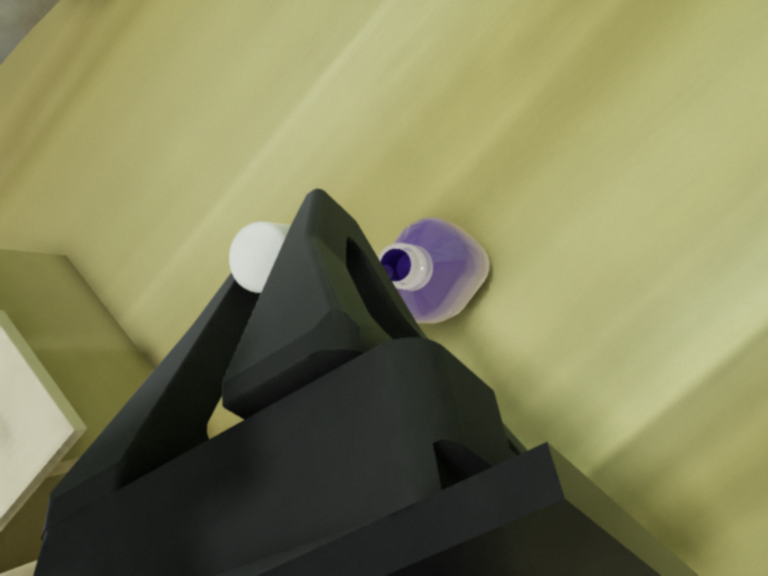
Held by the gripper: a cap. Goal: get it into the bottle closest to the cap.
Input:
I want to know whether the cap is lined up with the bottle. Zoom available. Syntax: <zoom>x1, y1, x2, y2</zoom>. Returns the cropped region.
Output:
<zoom>340, 230, 440, 330</zoom>
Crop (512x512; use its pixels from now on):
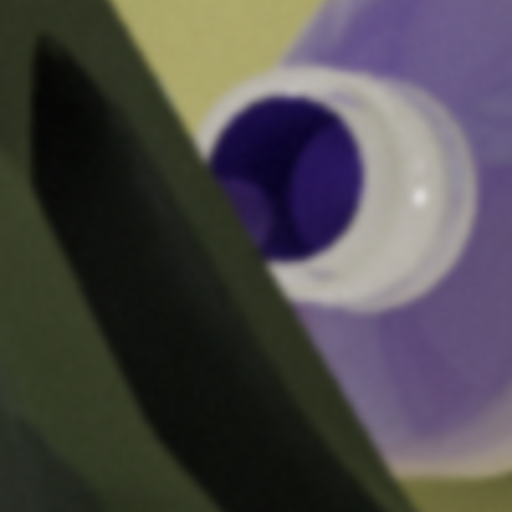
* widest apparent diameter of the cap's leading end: 73 px
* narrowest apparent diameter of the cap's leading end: 66 px
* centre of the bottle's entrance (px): (283, 178)
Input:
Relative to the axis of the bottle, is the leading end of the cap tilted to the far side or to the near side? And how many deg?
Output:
Hard to tell from this view: probably between 21 degrees to the near side and 25 degrees to the far side. A closer look or another angle would help.
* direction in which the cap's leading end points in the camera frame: [0.38, 0.03, 0.92]
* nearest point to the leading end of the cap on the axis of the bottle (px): (280, 178)
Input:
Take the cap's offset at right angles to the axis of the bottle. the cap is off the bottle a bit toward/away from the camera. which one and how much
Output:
away, 1 mm
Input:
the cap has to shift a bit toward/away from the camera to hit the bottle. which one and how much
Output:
toward, 1 mm
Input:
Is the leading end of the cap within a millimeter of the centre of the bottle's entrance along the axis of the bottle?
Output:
yes
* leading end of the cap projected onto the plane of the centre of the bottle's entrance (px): (251, 219)
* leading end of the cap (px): (248, 218)
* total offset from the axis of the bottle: 3 mm
